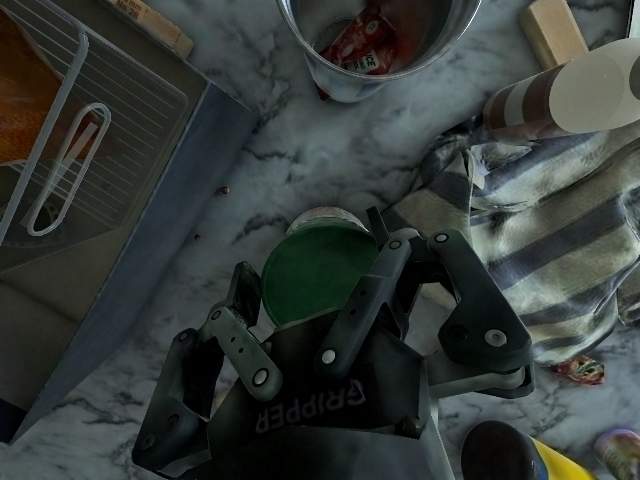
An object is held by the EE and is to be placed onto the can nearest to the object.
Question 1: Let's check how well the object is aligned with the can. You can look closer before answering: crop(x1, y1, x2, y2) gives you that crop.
crop(170, 160, 410, 400)
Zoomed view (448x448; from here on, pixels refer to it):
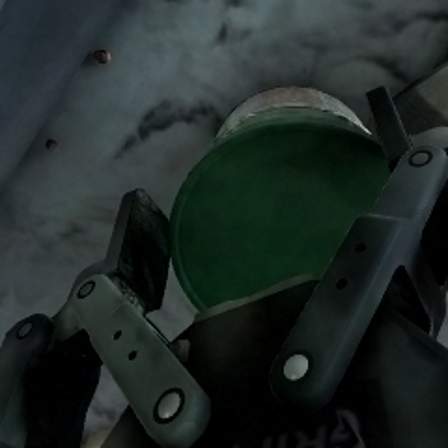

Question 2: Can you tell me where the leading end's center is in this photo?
(300, 239)

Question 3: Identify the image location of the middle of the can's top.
(296, 209)

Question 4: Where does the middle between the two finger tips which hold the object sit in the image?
(259, 145)

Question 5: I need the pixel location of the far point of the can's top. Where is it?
(305, 305)

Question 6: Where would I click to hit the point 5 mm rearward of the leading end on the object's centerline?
(300, 246)

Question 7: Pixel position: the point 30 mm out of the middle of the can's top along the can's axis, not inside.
(298, 237)

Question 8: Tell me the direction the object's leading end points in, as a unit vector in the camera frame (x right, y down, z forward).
[0.06, -0.36, 0.93]

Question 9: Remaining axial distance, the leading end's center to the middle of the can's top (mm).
30 mm

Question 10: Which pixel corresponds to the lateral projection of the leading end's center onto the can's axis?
(298, 237)

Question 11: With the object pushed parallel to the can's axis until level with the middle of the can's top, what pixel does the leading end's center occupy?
(297, 210)

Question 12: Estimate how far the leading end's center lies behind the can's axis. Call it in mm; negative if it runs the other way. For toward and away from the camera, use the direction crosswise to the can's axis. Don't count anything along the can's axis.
1

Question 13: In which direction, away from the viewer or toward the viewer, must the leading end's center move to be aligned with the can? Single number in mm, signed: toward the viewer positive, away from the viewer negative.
1

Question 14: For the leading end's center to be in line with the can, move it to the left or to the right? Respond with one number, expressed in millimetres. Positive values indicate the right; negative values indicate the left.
-1

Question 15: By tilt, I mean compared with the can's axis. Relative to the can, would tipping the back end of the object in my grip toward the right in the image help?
Yes

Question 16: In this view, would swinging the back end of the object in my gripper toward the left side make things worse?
Yes

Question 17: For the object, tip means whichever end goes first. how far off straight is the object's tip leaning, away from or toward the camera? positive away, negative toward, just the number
-7.0°

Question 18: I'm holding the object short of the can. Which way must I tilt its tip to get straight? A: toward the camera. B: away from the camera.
B

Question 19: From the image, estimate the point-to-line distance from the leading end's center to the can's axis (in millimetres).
1
